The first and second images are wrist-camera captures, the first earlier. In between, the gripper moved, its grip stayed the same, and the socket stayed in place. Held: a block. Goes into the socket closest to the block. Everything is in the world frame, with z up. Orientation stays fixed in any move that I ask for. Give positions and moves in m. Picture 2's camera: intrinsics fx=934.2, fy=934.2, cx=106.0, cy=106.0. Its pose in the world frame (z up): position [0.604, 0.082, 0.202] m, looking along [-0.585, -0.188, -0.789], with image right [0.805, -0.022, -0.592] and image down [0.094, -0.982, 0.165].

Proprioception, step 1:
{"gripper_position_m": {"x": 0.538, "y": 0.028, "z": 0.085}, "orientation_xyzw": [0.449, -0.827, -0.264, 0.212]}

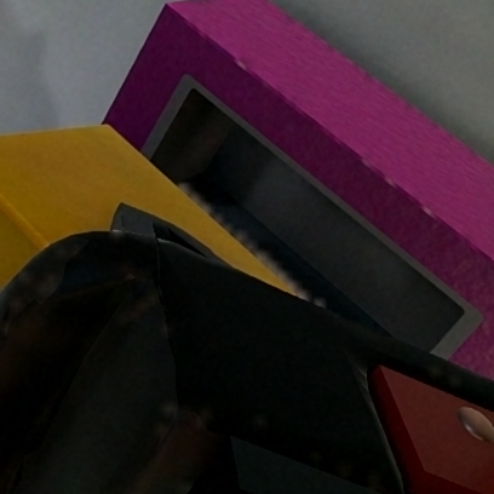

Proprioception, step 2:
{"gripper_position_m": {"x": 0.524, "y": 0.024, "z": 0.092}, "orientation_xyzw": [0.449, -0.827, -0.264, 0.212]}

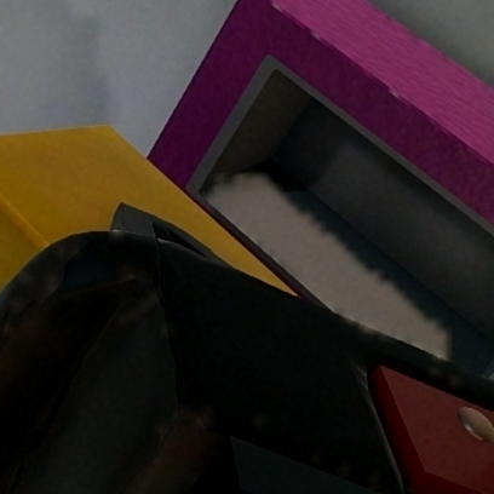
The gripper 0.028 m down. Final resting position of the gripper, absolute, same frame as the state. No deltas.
{"x": 0.524, "y": 0.024, "z": 0.064}
